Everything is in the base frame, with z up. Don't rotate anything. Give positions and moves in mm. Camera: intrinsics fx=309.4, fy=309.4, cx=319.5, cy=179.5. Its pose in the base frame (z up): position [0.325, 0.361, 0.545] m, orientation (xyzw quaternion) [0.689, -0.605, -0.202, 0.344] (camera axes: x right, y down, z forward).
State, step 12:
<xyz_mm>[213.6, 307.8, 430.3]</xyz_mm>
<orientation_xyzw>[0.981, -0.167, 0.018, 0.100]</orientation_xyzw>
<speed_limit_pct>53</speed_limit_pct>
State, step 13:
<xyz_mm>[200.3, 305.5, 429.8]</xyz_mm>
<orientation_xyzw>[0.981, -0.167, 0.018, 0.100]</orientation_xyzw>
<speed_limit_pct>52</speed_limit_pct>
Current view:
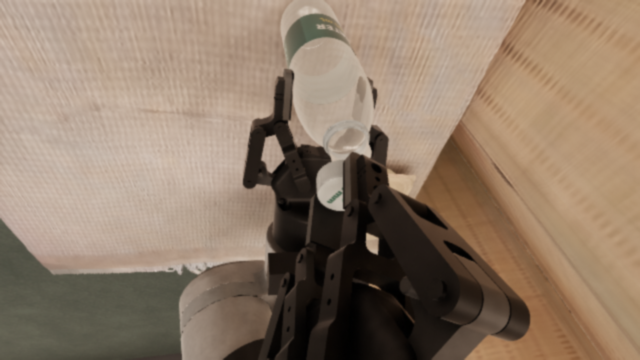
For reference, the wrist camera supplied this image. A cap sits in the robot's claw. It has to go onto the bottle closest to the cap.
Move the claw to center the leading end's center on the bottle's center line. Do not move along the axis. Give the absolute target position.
[201.5, 296.0, 429.8]
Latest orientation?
[0.981, -0.167, 0.018, 0.100]
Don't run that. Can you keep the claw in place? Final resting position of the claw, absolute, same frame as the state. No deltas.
[200.3, 305.5, 429.8]
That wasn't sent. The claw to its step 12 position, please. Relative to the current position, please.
[13.3, 2.3, 0.5]
